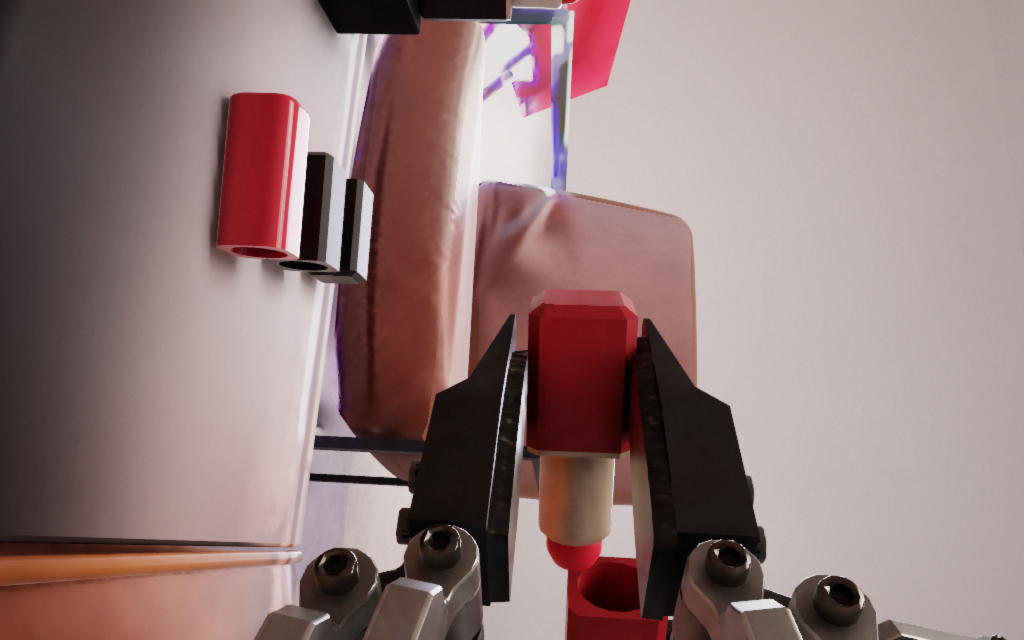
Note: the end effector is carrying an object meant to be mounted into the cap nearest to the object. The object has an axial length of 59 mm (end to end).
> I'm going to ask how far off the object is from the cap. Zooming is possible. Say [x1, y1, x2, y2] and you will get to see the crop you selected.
[410, 300, 750, 640]
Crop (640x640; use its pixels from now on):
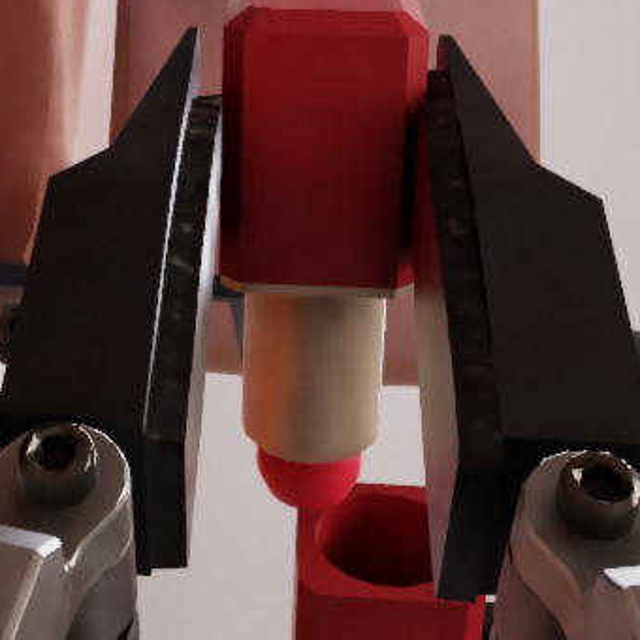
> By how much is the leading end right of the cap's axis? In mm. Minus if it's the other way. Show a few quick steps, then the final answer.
Leading end at x=307, y=499, cap at x=387, y=538
Gap along the axis ≈ 4.3 mm
Pushed straight in, it lands at x=306, y=531
Its miss has a component of 81.6 px left
Scale that way ≈ 8.74 px/mm
Offset = 81.6 / 8.74 = 9.3 mm
So: -9.3
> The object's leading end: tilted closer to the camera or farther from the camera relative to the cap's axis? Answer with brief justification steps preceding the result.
Leading end at x=307, y=499
50 mm back along its center line: x=322, y=79
If it were straight, that would be at x=328, y=91
The difference has a component of 13.9 px farther from the camera
At about 3.26 px/mm, that's 13.9 / 3.26 = 4.3 mm
Its rear end leans asin(4.3 / 50) = 5° that way, so its leading end points closer to the camera
So: Closer
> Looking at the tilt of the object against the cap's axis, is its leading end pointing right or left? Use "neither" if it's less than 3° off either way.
neither
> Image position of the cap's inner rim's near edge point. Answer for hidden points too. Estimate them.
x=386, y=587
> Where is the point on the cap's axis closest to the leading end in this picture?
x=389, y=506
